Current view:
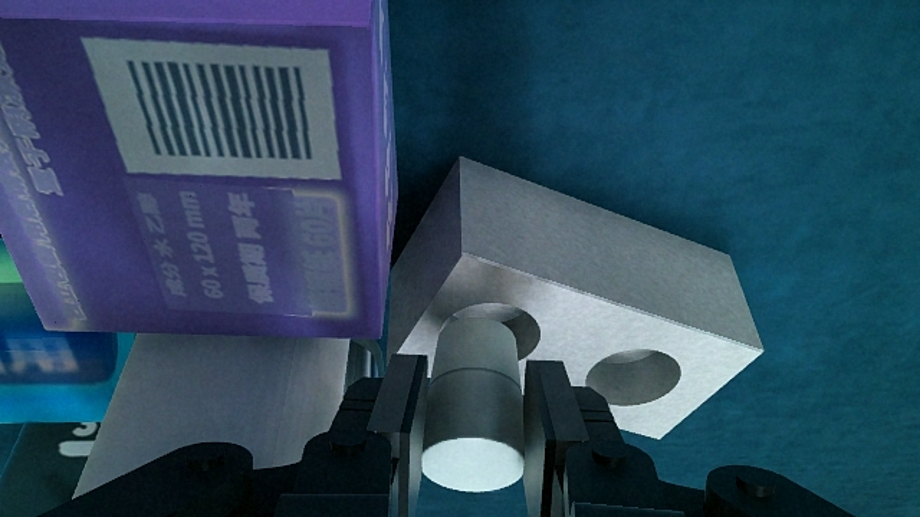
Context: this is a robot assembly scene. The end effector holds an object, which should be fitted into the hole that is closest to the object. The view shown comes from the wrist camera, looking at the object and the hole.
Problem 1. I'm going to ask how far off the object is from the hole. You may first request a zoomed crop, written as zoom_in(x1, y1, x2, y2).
zoom_in(330, 167, 680, 517)
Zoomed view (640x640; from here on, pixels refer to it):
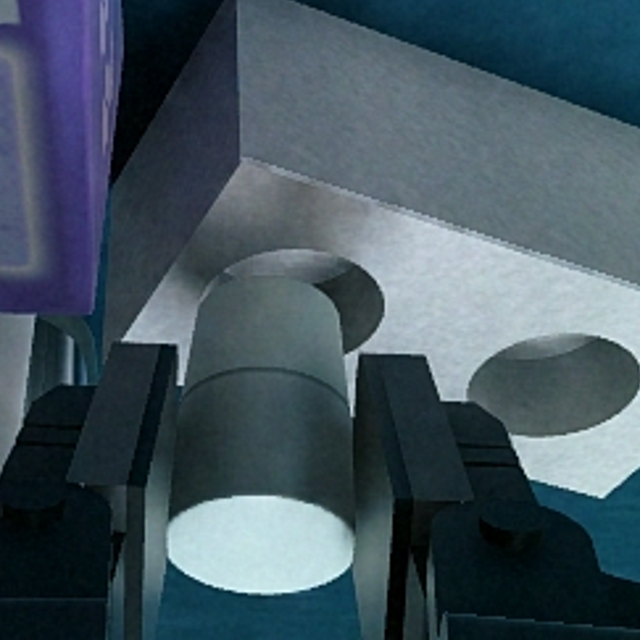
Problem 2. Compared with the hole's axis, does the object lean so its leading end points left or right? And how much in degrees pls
Right, 3°
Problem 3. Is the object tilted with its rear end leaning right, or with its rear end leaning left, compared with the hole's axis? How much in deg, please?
Left, 3°
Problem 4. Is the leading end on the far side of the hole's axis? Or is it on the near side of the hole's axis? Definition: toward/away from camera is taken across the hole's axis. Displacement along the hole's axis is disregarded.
Near side
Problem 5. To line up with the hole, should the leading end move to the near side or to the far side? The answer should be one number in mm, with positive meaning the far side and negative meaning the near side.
5.4
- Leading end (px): (267, 318)
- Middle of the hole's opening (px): (291, 311)
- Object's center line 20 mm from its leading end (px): (262, 464)
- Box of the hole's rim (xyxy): [199, 249, 384, 367]
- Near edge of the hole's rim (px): (289, 249)
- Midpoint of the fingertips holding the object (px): (264, 461)
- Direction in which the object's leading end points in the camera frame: [0.04, -0.72, 0.69]
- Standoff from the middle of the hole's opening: 5.3 mm
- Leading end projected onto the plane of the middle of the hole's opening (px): (266, 283)
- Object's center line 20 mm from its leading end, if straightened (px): (273, 463)
